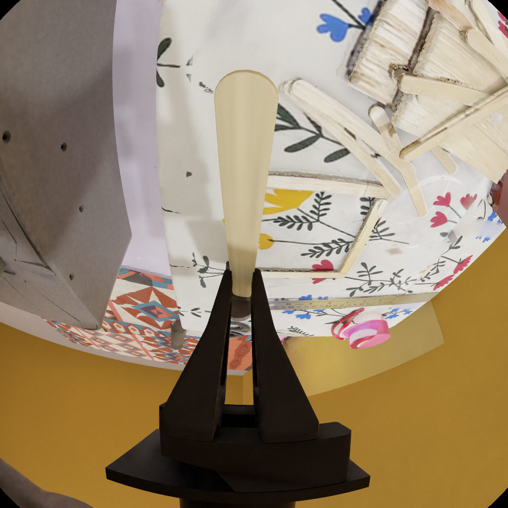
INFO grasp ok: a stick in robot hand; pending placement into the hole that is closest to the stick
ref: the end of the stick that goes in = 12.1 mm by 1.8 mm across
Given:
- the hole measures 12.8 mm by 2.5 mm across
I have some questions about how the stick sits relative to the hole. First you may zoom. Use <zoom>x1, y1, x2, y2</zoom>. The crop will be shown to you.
<zoom>180, 240, 280, 340</zoom>
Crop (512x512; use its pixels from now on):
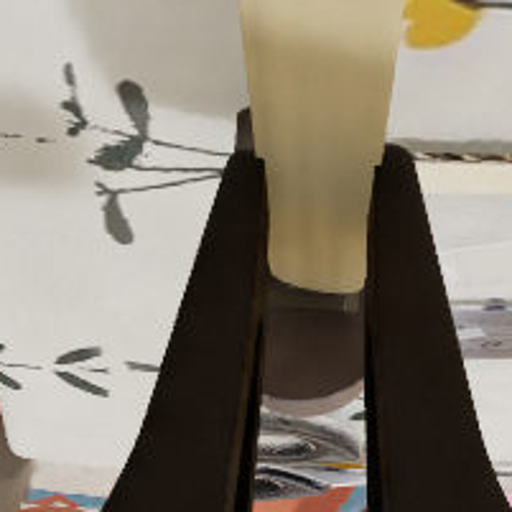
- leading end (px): [317, 285]
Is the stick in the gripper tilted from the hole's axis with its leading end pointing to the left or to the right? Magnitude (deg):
0 deg
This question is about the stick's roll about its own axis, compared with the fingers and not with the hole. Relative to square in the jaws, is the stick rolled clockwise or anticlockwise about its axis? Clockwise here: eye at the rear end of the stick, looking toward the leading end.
clockwise
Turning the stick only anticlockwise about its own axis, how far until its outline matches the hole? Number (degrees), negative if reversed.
8
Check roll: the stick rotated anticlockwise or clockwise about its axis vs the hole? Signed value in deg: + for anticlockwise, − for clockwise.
-8
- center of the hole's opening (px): [298, 298]
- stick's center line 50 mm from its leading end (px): [318, 139]
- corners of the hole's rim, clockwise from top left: [250, 286], [347, 291], [346, 310], [249, 305]
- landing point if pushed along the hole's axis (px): [317, 286]
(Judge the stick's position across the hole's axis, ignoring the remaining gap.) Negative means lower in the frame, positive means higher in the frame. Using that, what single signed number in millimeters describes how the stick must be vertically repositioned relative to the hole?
-1.6 mm
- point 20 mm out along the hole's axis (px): [295, 273]
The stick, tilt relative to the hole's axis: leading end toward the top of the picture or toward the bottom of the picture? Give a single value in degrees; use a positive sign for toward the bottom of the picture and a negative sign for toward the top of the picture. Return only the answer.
7
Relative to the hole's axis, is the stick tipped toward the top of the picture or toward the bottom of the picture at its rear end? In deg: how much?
up, 7 deg
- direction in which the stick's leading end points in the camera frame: [-0.05, 0.43, 0.90]
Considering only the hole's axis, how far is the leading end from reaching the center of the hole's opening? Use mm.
Unclear from nearly end-on: roughly 0 to 16 mm. A look from the side would help.
